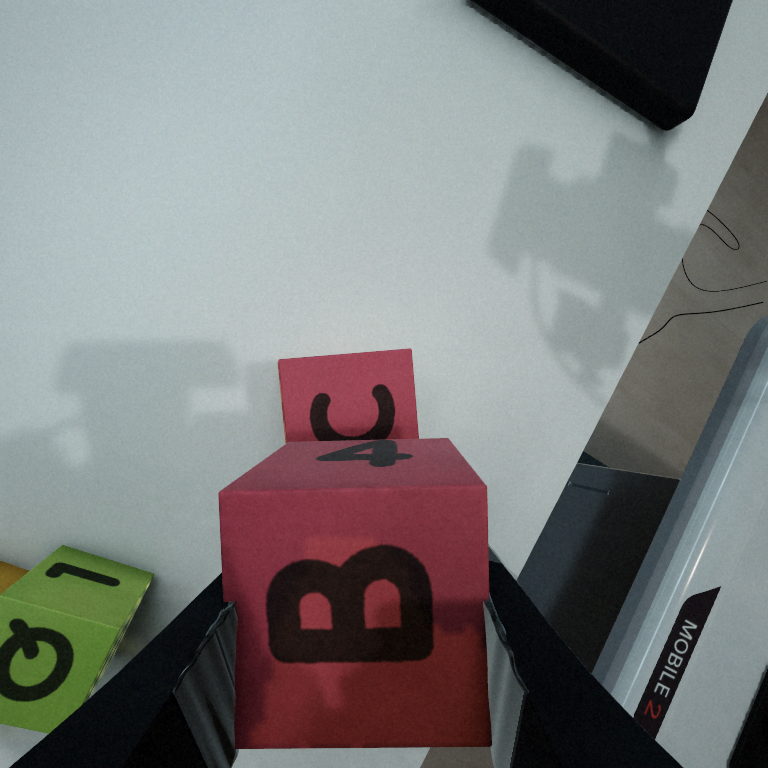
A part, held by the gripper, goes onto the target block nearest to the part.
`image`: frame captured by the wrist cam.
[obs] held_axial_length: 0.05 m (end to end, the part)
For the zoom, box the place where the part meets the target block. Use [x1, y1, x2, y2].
[180, 300, 640, 760]
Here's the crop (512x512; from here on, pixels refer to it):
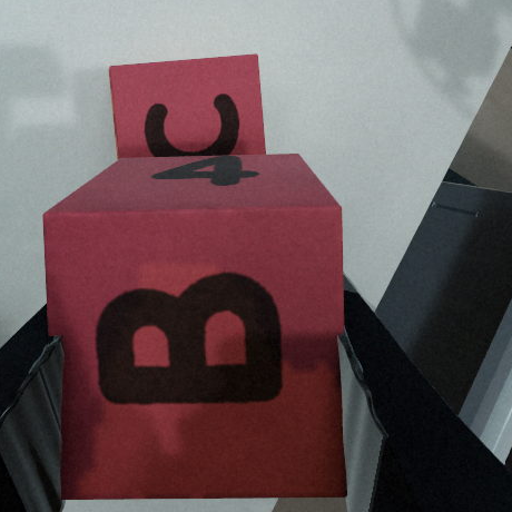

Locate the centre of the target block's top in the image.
x=193, y=134

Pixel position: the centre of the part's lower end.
x=212, y=244

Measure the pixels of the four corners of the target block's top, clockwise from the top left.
x=108, y=65, x=258, y=52, x=270, y=196, x=124, y=220

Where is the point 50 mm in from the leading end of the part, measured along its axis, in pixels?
x=195, y=355

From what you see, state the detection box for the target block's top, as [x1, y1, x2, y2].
[108, 52, 270, 220]

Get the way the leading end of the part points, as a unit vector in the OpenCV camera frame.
[0.02, -0.04, 1.00]

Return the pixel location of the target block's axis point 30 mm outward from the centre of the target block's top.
x=212, y=148

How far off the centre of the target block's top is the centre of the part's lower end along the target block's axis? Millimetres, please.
Hard to tell from nearly end-on: probably 14 to 30 mm. A side view would help.

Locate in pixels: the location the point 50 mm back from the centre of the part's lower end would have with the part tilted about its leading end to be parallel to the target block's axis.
x=273, y=350

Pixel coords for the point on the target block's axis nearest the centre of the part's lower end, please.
x=209, y=146

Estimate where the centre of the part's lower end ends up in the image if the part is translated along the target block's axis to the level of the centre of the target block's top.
x=195, y=215

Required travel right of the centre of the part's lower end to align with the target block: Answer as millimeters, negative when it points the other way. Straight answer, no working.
-1

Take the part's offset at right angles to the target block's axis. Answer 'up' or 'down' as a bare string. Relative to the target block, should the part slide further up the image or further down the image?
up

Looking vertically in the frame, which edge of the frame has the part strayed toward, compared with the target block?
The bottom edge

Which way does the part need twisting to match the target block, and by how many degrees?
Counterclockwise, 3°

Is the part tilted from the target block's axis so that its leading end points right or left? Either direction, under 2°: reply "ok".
right

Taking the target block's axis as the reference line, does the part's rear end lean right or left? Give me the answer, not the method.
left
